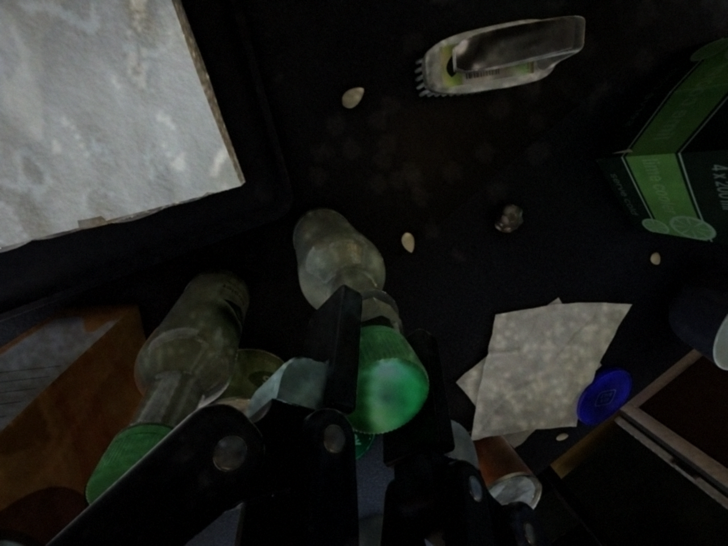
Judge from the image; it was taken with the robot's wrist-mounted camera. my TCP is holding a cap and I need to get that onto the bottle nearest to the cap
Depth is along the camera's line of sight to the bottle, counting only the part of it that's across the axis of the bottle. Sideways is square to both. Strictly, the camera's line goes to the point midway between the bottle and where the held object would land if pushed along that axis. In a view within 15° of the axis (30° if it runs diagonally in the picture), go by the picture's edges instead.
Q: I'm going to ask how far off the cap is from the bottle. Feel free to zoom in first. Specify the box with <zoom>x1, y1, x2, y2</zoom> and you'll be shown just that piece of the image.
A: <zoom>250, 260, 430, 440</zoom>
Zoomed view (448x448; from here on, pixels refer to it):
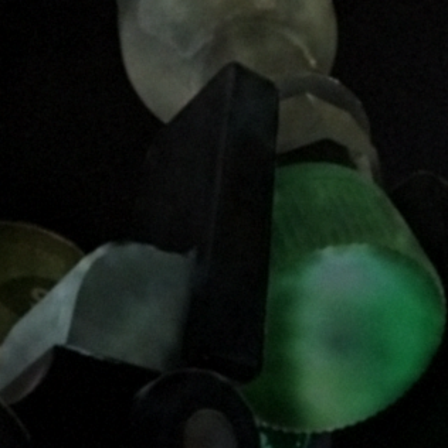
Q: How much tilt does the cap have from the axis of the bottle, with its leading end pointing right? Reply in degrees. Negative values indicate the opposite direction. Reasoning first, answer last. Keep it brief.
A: Leading end at (298, 254)
10 mm back along its center line: (321, 308)
If it were straight, that would be at (321, 307)
The difference has a component of 0.9 px left
At about 8.99 px/mm, that's 0.9 / 8.99 = 0.1 mm
Its back end leans asin(0.1 / 10) = 1° that way, so its leading end points right
Answer: 1
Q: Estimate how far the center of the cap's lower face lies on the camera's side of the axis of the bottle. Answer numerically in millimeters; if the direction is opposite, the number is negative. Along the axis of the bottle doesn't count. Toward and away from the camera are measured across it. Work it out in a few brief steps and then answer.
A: Leading end at (298, 254), bottle at (316, 195)
Gap along the axis ≈ 13.6 mm
Pushed straight on, it lands at (273, 197)
Its miss has a component of 18.1 px towards the camera
Scale that way ≈ 5.96 px/mm
Offset = 18.1 / 5.96 = 3.0 mm
Answer: 3.0
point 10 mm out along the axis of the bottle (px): (337, 235)
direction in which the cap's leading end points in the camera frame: [-0.24, -0.35, 0.91]
